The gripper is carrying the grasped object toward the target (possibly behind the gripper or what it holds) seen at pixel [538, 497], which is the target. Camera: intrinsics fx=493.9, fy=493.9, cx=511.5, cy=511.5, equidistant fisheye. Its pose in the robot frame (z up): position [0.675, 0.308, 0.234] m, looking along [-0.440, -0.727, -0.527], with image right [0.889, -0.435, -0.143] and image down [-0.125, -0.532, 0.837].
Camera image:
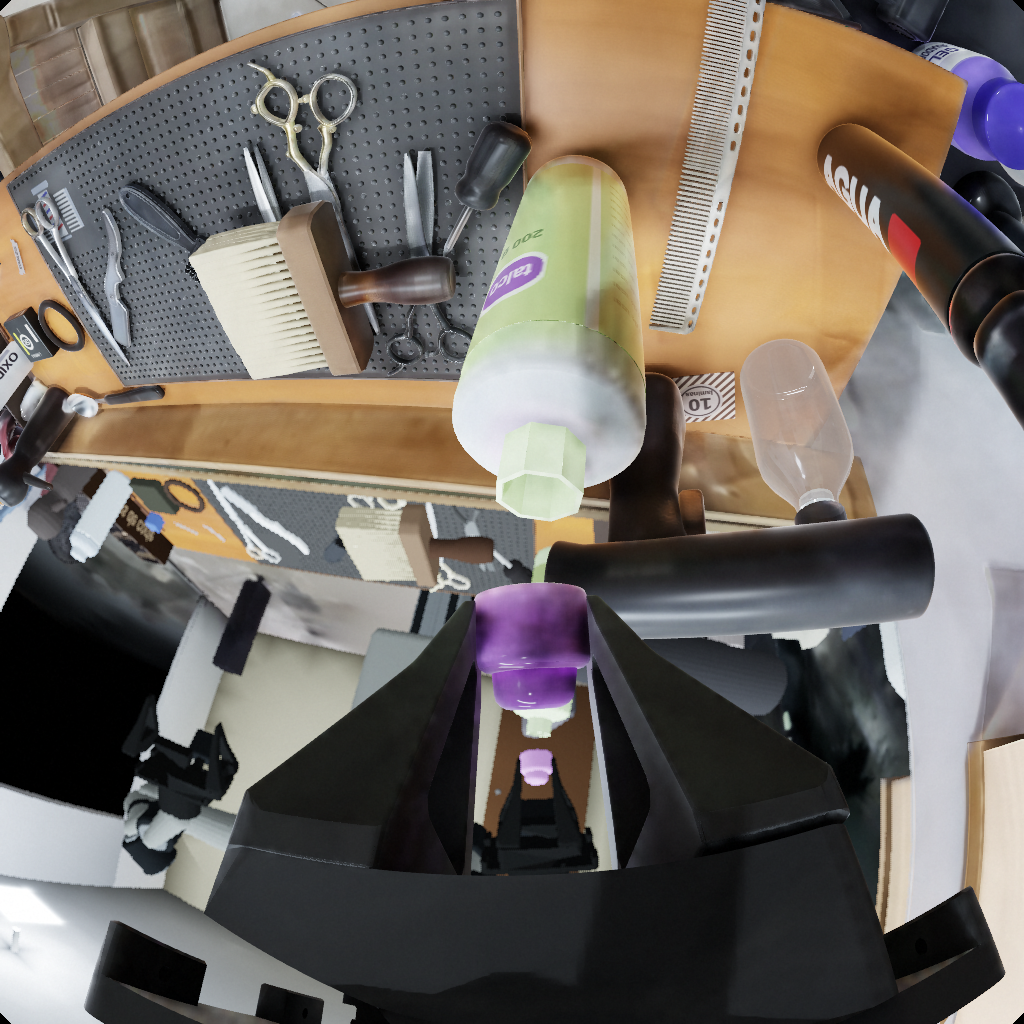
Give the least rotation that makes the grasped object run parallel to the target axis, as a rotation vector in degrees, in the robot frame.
[-14, -5, 0]

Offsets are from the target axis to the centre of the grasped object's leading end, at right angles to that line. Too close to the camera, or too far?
Too far.

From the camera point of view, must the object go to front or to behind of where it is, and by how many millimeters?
To front, 12.1 mm

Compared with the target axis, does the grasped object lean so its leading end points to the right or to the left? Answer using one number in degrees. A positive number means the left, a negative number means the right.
11

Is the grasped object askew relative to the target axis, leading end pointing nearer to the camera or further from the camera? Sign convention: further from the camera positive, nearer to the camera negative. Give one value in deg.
-10

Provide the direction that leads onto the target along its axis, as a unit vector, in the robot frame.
[0.00, 0.00, -1.00]
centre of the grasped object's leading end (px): [529, 595]
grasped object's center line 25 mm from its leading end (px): [535, 697]
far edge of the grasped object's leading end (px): [526, 606]
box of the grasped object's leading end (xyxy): [473, 580, 585, 606]
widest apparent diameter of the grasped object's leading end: 113 px
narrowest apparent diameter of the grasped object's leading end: 25 px
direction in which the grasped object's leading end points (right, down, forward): [-0.05, -0.92, 0.38]
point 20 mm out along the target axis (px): [527, 571]
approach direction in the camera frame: [0.14, -0.84, 0.53]
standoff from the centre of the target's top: 20.5 mm
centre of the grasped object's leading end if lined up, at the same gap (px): [527, 573]
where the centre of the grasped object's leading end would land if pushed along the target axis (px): [539, 523]
